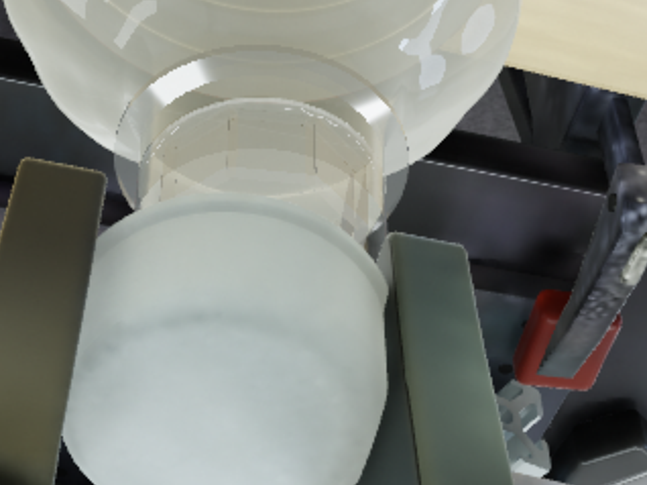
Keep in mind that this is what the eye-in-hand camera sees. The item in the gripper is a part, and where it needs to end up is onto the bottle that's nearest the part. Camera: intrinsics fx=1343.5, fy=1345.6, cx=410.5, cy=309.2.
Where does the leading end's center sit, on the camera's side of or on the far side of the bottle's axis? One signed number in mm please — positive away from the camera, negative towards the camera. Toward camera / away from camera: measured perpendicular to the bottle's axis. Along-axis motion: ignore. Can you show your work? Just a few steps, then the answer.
Leading end at (229, 330), bottle at (261, 245)
Gap along the axis ≈ 16.9 mm
Pushed straight on, it lands at (235, 194)
Its miss has a component of 49.5 px towards the camera
Scale that way ≈ 7.25 px/mm
Offset = 49.5 / 7.25 = 6.8 mm
Answer: -6.8
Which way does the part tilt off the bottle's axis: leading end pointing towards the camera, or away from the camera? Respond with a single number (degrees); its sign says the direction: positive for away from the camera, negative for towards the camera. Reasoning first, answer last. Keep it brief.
If it were straight, the part would be seen about 50° from end-on
It's seen about 39° from end-on
Its back end leans 50 - 39 = 11° towards the camera, so its leading end points away from the camera
Answer: 11
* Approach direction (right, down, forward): [-0.06, -0.76, 0.65]
